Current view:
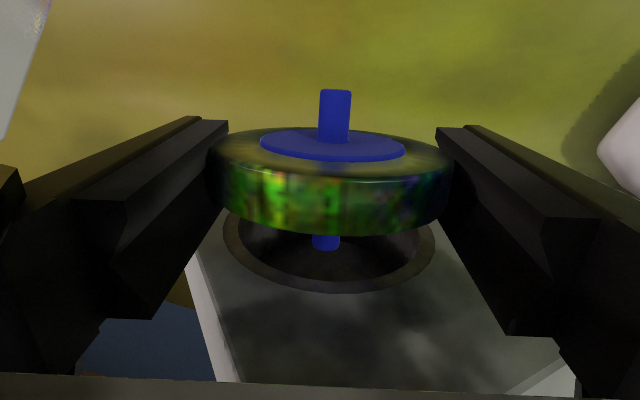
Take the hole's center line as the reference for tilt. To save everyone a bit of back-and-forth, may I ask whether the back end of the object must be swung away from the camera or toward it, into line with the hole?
Toward
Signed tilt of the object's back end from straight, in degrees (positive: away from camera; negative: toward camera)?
+6°
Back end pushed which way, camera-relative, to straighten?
Toward the camera.
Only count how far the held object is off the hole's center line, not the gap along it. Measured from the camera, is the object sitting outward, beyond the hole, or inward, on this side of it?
Inward
